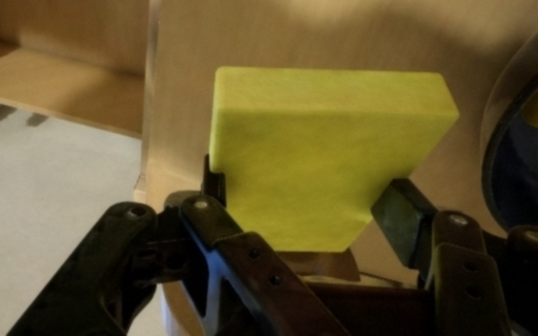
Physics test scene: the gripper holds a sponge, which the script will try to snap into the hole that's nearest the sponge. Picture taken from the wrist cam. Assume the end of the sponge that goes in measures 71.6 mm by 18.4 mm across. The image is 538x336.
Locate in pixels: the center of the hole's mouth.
(260, 264)
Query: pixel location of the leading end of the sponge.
(273, 235)
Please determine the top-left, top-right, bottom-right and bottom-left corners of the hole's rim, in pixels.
(204, 238), (321, 262), (321, 292), (197, 266)
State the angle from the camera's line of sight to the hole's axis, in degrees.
32°
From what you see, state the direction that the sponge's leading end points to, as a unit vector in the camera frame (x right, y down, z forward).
[-0.05, 0.59, 0.81]
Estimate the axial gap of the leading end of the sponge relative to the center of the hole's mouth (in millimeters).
42 mm
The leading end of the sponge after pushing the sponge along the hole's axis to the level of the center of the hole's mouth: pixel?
(261, 277)
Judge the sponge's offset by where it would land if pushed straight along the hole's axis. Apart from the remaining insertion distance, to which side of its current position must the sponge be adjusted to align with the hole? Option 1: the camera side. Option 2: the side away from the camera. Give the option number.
2
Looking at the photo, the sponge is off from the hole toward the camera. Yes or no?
Yes
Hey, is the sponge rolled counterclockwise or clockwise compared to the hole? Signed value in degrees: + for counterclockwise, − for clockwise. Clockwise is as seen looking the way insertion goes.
+12
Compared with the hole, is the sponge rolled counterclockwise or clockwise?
Counterclockwise
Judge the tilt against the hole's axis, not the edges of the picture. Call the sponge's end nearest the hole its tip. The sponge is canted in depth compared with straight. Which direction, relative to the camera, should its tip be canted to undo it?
Toward the camera
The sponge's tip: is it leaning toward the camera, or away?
away
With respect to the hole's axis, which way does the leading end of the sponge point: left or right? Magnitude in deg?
Left, 3°
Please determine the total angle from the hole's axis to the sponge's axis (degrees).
13°
